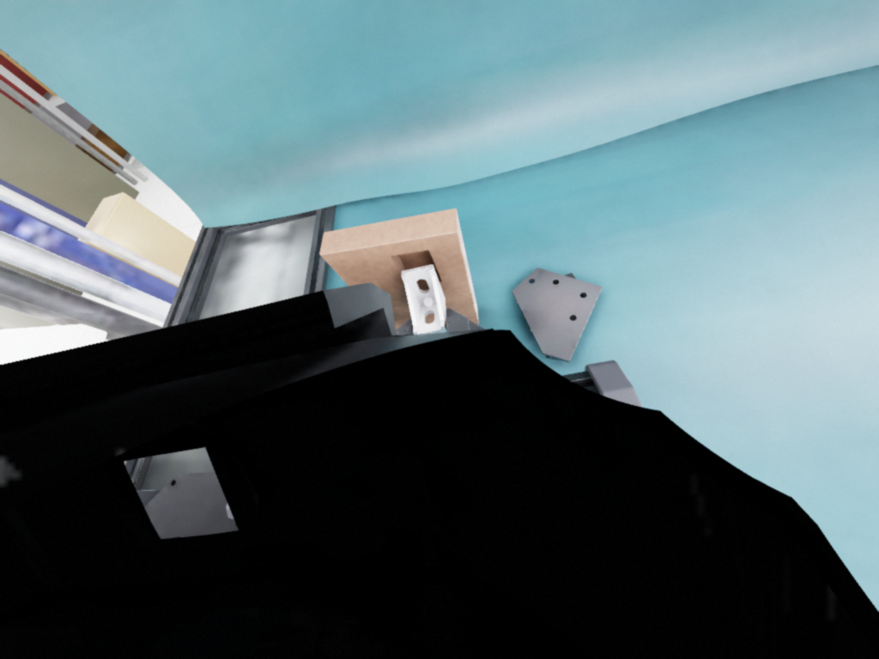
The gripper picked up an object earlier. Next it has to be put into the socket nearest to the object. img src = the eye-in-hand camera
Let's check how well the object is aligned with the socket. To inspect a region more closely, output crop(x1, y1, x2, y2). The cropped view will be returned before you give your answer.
crop(360, 230, 490, 360)
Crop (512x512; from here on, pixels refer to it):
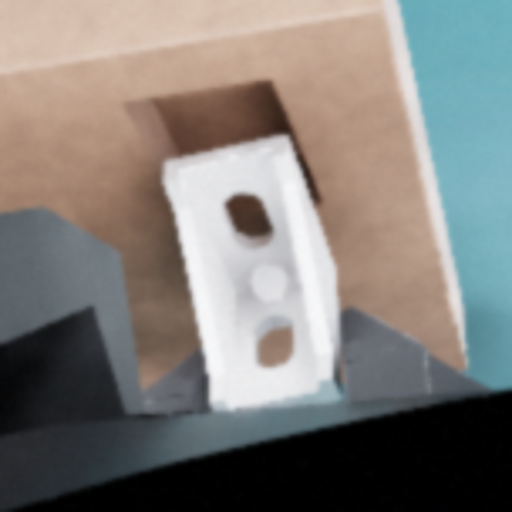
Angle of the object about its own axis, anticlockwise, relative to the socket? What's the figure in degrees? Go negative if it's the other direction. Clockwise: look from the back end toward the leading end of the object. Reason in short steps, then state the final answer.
Across its leading end, its midline runs from [190, 233] to [314, 205]
Matched to the socket, that would run from [190, 231] to [315, 206]
So it's rolled about 2° anticlockwise
Answer: +2
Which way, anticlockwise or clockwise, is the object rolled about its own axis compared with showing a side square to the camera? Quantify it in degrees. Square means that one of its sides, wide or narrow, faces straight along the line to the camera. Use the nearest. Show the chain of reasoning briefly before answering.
Across its leading end, its midline runs from [190, 233] to [314, 205]
Square to the camera, that would run from [187, 218] to [316, 219]
So it's rolled about 17° anticlockwise
Answer: 17° anticlockwise
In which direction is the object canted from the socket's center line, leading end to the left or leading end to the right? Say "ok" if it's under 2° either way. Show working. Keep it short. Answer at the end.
Leading end at [252, 219]
20 mm back along its center line: [252, 309]
If it were straight, that would be at [250, 335]
The difference has a component of 0.5 px to the right
At about 6.97 px/mm, that's 0.5 / 6.97 = 0.1 mm
Its back end leans asin(0.1 / 20) = 0° that way
Answer: ok
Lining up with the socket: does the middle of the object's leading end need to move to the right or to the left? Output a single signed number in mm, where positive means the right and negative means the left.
-4.0
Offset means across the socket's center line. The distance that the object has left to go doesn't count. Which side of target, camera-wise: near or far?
Far.
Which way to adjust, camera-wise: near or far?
Near.
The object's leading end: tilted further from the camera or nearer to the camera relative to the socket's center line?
Further
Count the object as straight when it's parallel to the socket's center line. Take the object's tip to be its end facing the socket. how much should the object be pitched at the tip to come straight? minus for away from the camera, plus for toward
+17°
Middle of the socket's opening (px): [226, 156]
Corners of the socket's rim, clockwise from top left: [117, 103], [275, 78], [322, 203], [186, 221]
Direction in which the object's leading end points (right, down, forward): [-0.04, -0.74, 0.67]
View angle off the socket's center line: 54°
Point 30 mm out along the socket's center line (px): [222, 333]
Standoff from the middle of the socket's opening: 6.6 mm
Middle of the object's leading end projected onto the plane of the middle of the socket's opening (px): [252, 183]
